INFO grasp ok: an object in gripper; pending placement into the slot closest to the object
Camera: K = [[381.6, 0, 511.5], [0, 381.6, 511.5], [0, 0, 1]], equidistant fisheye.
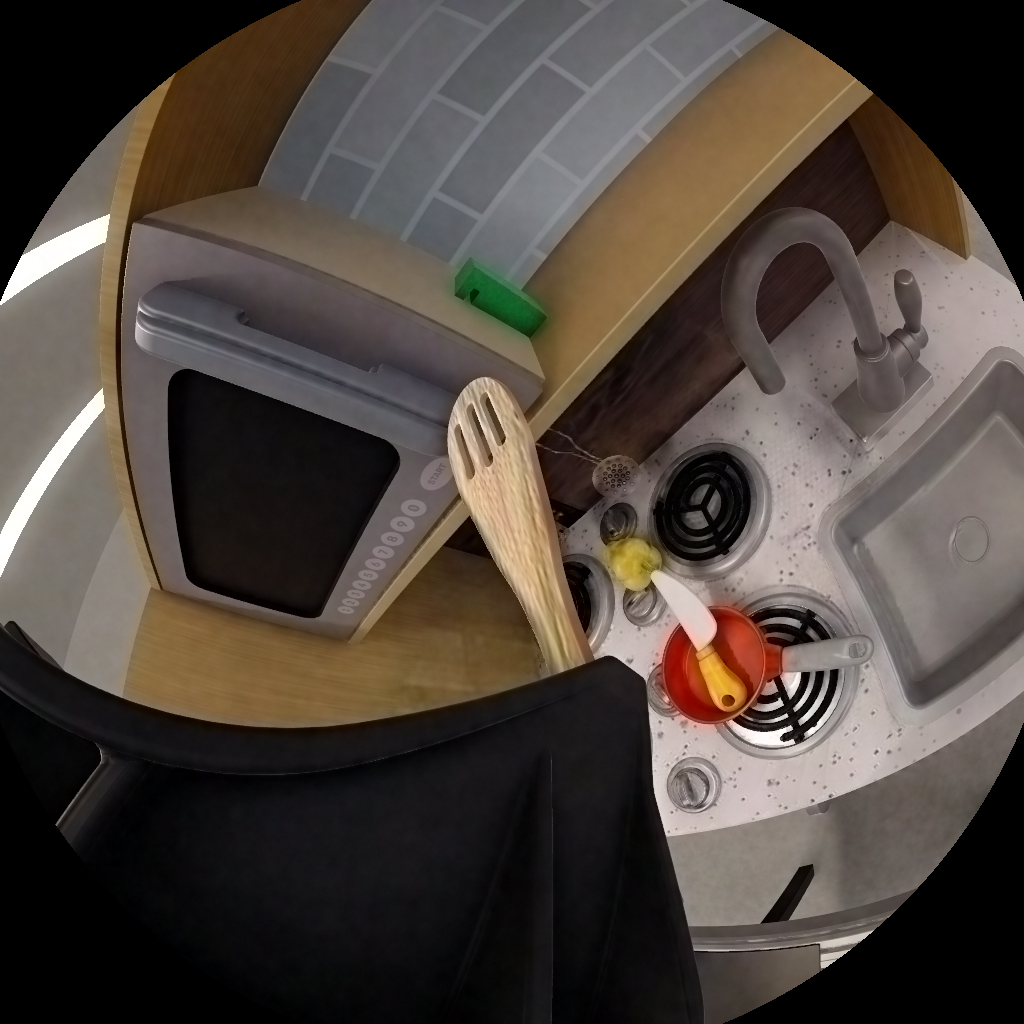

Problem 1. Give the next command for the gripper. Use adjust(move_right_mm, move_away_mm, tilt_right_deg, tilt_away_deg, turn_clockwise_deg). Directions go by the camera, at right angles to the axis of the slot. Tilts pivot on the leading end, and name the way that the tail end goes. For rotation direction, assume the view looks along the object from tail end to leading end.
adjust(1.8, -4.7, -7, -8, 0)
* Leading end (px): (465, 391)
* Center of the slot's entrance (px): (458, 314)
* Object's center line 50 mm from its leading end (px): (506, 501)
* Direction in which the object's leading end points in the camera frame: [-0.30, -0.78, 0.55]
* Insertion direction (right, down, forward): [-0.16, -0.72, 0.67]
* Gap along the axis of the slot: 78.2 mm
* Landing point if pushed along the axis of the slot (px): (455, 323)
